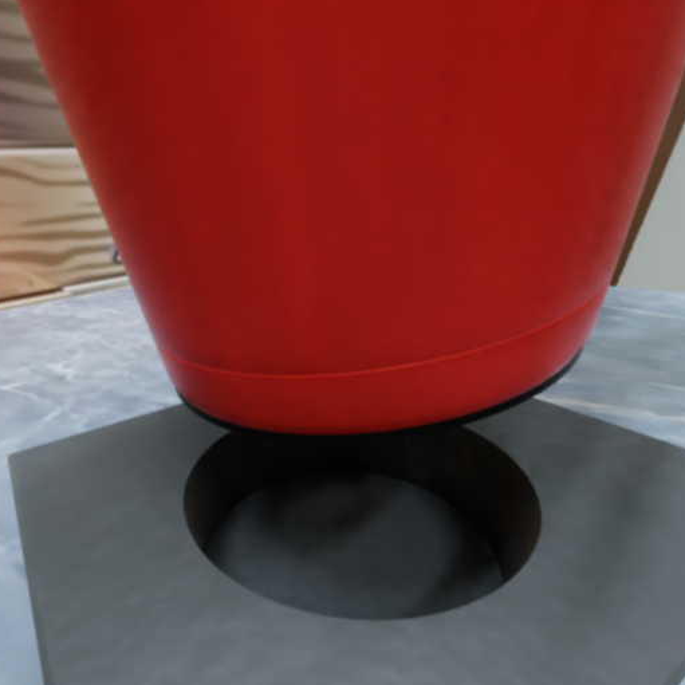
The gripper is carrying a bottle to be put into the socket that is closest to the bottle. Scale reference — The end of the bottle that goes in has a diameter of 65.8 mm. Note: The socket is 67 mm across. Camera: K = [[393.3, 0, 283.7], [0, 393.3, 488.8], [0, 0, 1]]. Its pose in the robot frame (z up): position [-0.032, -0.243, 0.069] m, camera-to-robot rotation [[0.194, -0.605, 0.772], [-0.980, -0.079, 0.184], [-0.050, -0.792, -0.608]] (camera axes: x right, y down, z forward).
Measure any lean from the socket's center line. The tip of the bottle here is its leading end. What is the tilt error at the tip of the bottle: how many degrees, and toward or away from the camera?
6.0° away from the camera

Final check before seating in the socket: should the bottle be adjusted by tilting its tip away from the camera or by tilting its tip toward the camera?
It should be adjusted by tilting its tip 6.0° toward the camera.

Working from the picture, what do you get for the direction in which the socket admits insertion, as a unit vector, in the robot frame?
[0.00, 0.00, -1.00]

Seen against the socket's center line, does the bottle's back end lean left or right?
left

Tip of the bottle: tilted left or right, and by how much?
Right by 6.3°

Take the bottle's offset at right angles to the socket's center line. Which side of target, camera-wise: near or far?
Far.

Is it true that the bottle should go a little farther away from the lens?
No

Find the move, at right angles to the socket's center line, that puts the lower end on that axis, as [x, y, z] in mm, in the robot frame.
[-6.1, -0.7, 0.0]

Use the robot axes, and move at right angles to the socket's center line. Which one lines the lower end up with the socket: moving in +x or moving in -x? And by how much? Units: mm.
6 mm -x

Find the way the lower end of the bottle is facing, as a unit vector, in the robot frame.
[0.11, -0.11, -0.99]

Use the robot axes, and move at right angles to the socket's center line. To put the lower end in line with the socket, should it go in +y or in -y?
-y

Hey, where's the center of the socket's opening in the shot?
(351,474)

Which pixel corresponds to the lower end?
(357,333)

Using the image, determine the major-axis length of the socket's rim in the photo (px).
358

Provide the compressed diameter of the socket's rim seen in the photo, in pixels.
215

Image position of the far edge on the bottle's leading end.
(359,276)

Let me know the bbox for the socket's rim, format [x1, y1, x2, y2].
[183, 402, 541, 619]

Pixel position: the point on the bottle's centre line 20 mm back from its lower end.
(350,191)

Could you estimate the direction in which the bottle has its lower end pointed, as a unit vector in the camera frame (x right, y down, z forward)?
[0.17, 0.73, 0.66]

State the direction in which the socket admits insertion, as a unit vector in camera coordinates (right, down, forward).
[0.05, 0.79, 0.61]

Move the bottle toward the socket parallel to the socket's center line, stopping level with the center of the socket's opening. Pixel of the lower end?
(349,458)

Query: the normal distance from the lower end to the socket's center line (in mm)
6
